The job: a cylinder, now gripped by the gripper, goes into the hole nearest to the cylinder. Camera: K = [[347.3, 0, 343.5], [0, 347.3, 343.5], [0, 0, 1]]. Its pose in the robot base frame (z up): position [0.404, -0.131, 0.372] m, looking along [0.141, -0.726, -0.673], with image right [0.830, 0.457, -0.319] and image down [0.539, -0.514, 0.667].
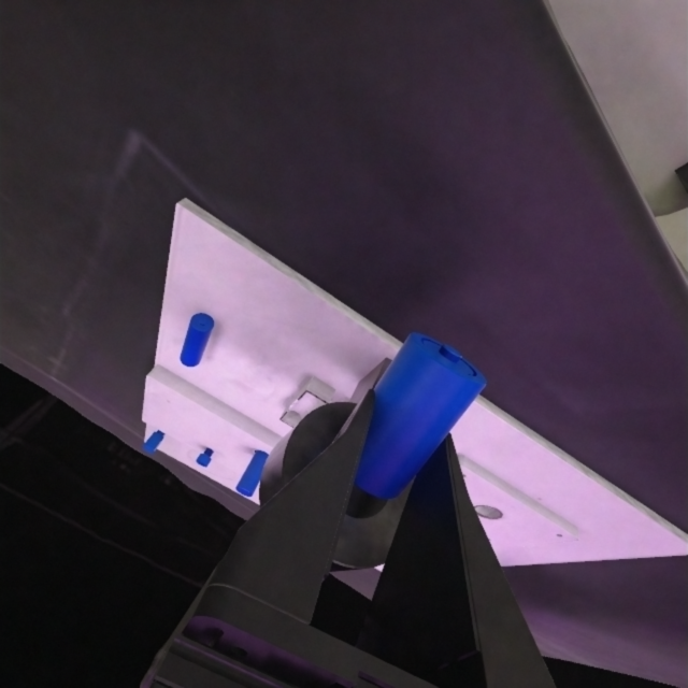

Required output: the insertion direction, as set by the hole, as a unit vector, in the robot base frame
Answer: [0.00, -1.00, 0.00]
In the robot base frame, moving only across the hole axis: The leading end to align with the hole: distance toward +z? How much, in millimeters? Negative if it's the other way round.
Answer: 1.8
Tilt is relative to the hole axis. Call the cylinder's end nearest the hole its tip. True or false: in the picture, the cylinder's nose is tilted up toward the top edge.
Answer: False
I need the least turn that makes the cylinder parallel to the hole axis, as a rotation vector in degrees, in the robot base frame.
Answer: [30, 0, -5]
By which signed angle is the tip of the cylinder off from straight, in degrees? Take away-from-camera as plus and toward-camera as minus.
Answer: -20°
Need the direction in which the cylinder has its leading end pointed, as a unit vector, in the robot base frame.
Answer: [0.08, -0.87, 0.49]
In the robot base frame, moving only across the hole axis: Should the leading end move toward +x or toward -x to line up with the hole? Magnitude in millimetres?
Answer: -x, 0.5 mm
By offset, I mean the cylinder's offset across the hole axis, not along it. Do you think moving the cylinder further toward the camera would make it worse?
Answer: No
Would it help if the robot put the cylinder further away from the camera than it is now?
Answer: No
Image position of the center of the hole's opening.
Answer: (358, 474)
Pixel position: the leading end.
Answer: (369, 467)
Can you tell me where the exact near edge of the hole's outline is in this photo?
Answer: (326, 491)
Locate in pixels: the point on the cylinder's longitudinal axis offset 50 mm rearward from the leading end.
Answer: (436, 373)
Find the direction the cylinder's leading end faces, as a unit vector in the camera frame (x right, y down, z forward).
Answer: [-0.48, 0.82, 0.31]
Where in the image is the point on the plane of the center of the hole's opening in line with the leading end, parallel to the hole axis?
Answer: (360, 471)
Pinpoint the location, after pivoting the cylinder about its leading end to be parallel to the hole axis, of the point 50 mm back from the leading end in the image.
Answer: (449, 426)
